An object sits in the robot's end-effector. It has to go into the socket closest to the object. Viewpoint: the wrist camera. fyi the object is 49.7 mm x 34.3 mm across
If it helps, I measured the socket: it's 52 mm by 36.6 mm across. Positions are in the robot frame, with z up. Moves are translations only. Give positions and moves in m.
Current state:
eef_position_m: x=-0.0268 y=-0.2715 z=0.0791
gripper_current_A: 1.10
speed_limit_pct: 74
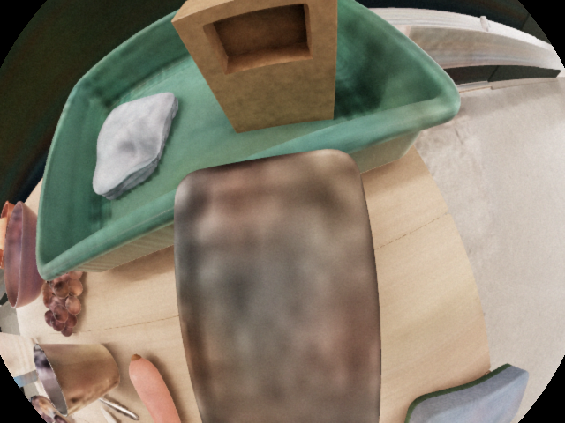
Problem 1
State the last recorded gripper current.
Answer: 1.10 A
